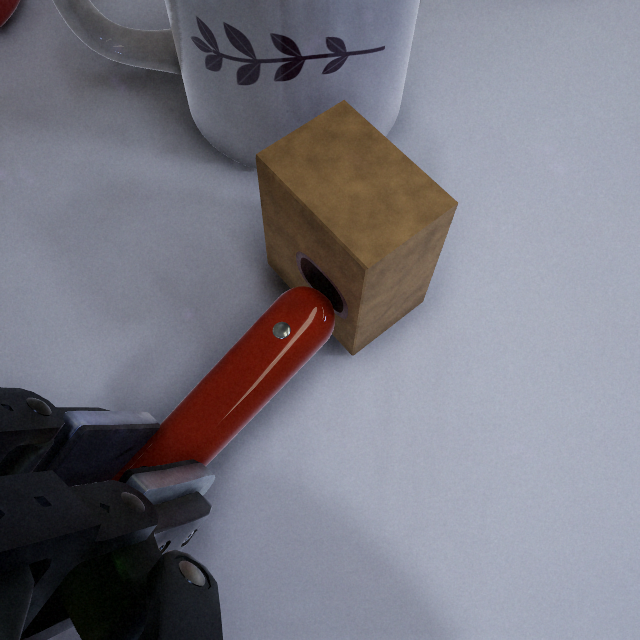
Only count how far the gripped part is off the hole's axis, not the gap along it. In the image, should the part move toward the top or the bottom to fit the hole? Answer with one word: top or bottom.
top

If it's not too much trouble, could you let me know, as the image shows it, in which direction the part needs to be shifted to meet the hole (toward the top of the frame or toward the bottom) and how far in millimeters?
Toward the top of the frame, 3.1 mm

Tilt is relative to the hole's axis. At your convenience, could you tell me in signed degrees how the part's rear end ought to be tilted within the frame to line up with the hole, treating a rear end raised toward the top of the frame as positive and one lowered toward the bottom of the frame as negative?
+10.1°

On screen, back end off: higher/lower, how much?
Lower, 10.1°

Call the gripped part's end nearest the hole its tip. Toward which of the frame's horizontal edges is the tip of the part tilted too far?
Toward the top edge
